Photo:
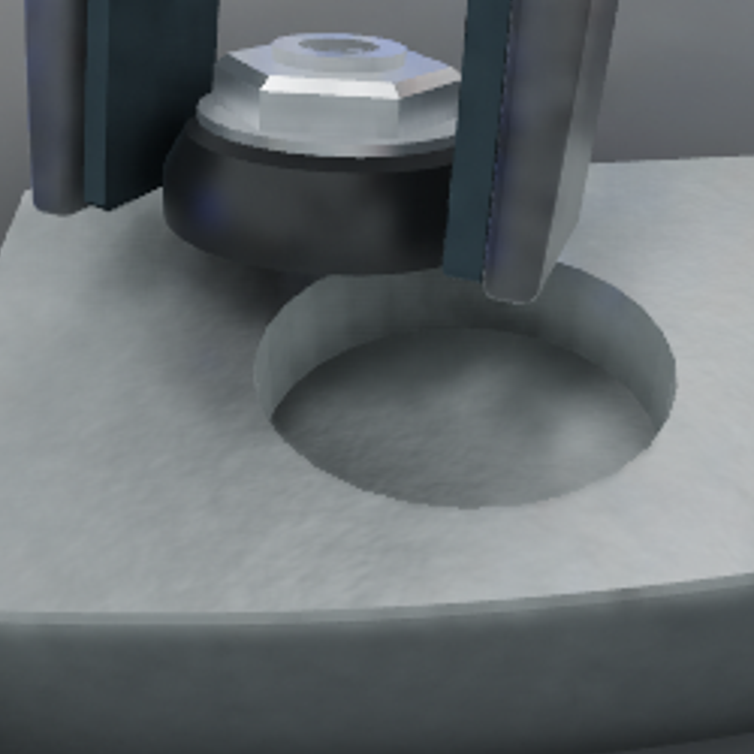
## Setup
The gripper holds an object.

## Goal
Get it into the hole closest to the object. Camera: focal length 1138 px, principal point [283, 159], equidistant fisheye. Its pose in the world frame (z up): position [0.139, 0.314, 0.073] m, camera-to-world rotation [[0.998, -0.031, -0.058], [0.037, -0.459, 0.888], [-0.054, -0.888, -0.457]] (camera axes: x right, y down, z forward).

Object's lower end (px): [331, 213]
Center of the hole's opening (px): [466, 358]
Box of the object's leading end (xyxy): [164, 165, 497, 275]
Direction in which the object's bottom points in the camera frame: [-0.03, 0.96, 0.28]
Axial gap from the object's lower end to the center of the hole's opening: 4 mm
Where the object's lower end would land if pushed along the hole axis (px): [332, 254]

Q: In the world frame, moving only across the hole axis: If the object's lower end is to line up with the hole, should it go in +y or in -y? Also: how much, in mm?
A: 16 mm -y

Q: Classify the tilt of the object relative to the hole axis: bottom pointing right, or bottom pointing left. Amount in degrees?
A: 4° left

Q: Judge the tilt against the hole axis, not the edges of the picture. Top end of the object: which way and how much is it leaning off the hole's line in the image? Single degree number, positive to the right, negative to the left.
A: 4°

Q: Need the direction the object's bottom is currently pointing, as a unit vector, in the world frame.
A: [-0.08, -0.20, -0.98]

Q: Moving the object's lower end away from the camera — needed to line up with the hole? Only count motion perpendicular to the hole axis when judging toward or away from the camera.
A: No

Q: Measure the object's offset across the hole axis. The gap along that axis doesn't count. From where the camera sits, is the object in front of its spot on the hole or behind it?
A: behind

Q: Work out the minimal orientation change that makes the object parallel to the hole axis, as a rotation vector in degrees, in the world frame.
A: [11, -5, 0]

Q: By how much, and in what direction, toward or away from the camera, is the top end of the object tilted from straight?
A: 11° away from the camera

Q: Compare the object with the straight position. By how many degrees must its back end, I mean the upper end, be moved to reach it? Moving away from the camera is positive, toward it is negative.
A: -11°
